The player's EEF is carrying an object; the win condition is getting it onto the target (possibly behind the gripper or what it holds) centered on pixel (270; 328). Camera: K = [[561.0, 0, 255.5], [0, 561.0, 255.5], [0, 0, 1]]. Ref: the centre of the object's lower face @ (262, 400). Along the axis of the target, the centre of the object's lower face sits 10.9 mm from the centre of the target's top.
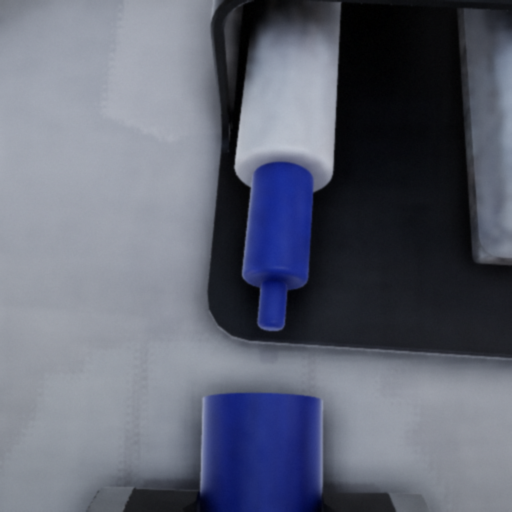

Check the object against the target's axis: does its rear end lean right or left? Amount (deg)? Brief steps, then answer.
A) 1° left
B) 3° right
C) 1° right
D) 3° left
Leading end at (262, 400)
10 mm back along its center line: (261, 467)
If it were straight, that would be at (258, 466)
The difference has a component of 3.5 px right
At about 6.53 px/mm, that's 3.5 / 6.53 = 0.5 mm
Its rear end leans asin(0.5 / 10) = 3° that way, so its leading end points left
Answer: B
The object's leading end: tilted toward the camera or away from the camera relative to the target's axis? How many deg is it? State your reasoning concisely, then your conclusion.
If it were straight, the object would be seen about 85° from end-on
It's seen about 84° from end-on
Its rear end leans 85 - 84 = 1° toward the camera, so its leading end points away from the camera
Answer: 1° away
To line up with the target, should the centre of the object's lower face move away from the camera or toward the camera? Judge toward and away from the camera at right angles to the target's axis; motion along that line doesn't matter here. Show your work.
Leading end at (262, 400), target at (270, 328)
Gap along the axis ≈ 10.9 mm
Pushed straight on, it lands at (267, 332)
Its miss has a component of 4.0 px away from the camera
Scale that way ≈ 1.32 px/mm
Offset = 4.0 / 1.32 = 3.0 mm
Answer: toward
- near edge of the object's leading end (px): (262, 392)
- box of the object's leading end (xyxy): [203, 392, 322, 405]
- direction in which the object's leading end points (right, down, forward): [0.02, -0.94, 0.35]
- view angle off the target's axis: 77°
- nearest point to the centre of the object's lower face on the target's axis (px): (266, 398)
